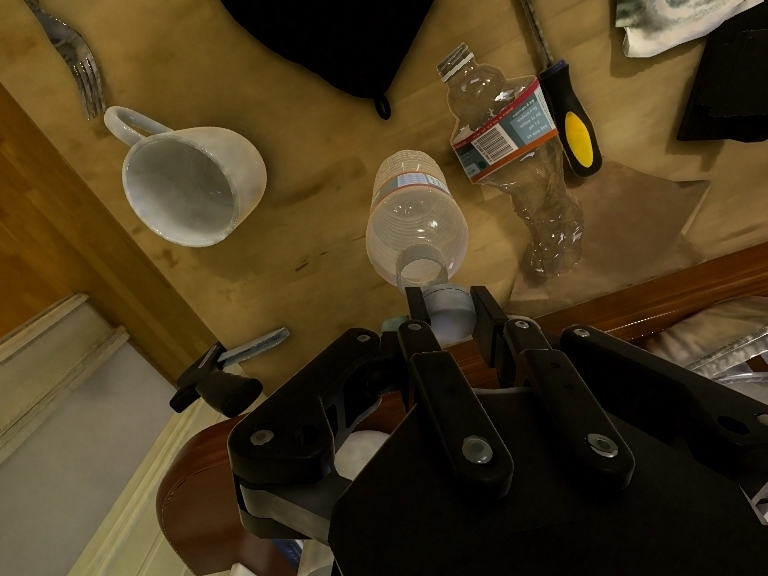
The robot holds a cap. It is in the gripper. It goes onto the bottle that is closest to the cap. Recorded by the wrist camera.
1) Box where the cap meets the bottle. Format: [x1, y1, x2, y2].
[360, 210, 500, 350]
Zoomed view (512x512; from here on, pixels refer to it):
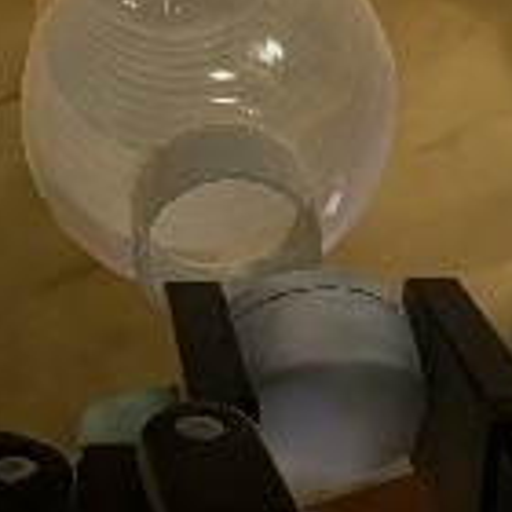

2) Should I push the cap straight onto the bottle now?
Not yet. Swing the cap's rear end 15° nearer to the camera, pivoting on its leading end. Move the cap 0.0079 m to the left and 0.0070 m nearer to the camera. Then guide it straight on.
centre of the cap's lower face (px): (304, 339)
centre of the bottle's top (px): (228, 256)
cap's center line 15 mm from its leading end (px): (325, 429)
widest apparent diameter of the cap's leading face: 208 px
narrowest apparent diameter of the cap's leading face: 134 px
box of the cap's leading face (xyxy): [202, 266, 406, 405]
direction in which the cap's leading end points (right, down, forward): [-0.05, -0.70, 0.71]
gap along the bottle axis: 0.0131 m
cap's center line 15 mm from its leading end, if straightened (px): (319, 406)
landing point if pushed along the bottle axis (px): (293, 288)
